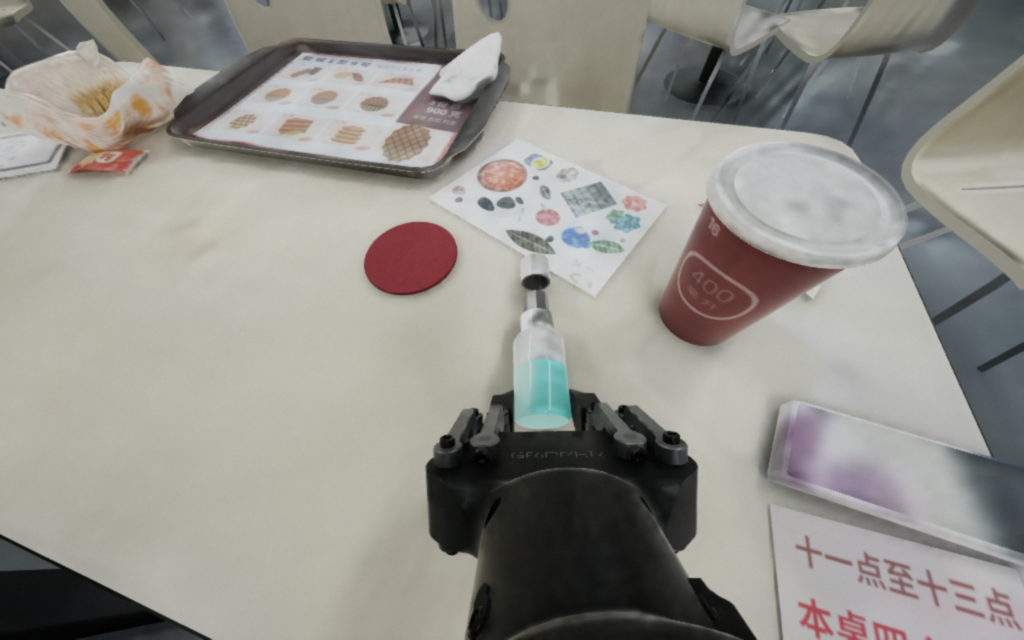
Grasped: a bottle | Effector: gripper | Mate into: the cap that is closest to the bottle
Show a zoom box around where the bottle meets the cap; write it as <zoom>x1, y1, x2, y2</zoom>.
<zoom>440, 230, 580, 370</zoom>
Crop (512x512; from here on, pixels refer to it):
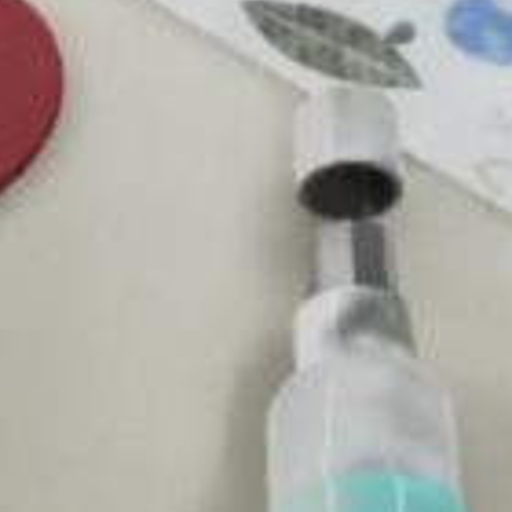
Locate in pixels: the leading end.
(349,246)
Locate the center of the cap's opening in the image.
(349,192)
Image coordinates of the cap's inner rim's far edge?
(351,218)
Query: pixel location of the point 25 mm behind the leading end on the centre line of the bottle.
(355,341)
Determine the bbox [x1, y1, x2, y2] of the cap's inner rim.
[304, 164, 395, 218]
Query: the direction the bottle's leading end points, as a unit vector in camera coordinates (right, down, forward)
[-0.01, -0.83, 0.56]
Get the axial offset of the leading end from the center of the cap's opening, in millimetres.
19 mm
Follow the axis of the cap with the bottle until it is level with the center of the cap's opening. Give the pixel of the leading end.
(345,175)
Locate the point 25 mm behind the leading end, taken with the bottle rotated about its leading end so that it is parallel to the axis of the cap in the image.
(354,346)
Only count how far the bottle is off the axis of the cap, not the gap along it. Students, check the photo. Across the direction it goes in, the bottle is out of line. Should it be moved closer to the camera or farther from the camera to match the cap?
Farther
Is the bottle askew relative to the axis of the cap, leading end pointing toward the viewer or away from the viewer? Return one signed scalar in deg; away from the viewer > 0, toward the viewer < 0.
+5
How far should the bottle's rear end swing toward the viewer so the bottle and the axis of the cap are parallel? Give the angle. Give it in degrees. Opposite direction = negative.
-5
